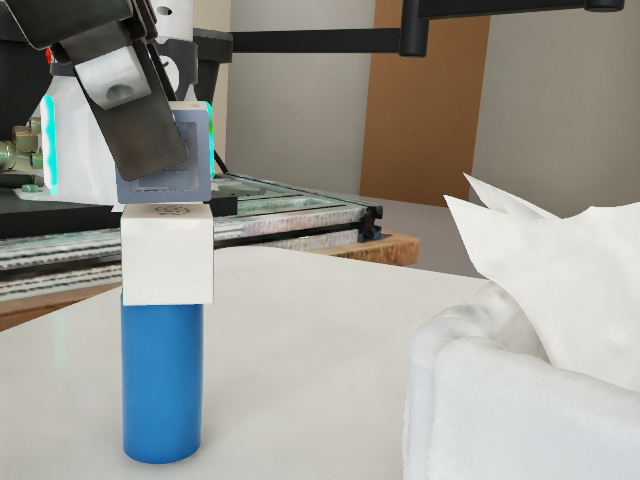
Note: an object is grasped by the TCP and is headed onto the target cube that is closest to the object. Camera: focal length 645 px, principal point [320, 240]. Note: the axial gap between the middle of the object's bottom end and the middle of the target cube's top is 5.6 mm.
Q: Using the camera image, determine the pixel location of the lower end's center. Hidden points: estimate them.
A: [166, 192]
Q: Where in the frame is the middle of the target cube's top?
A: [168, 210]
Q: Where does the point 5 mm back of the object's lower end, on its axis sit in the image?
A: [165, 178]
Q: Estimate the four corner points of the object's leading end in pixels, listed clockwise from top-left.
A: [125, 184], [208, 182], [211, 201], [117, 204]
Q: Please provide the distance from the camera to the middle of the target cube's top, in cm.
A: 23.2 cm
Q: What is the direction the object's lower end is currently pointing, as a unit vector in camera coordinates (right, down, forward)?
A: [-0.02, 0.96, 0.29]
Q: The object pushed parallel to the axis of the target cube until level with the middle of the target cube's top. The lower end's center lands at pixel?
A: [166, 208]
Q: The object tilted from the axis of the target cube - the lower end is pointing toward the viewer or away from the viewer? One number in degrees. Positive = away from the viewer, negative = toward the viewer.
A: +4
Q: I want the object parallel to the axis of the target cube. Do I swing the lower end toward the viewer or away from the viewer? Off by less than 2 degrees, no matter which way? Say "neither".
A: Toward
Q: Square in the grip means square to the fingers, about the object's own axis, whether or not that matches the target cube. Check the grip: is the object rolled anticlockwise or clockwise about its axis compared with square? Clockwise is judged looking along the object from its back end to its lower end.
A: Anticlockwise
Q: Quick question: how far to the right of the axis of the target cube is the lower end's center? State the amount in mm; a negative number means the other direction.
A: -1
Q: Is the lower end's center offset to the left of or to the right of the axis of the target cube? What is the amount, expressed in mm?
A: 1 mm left
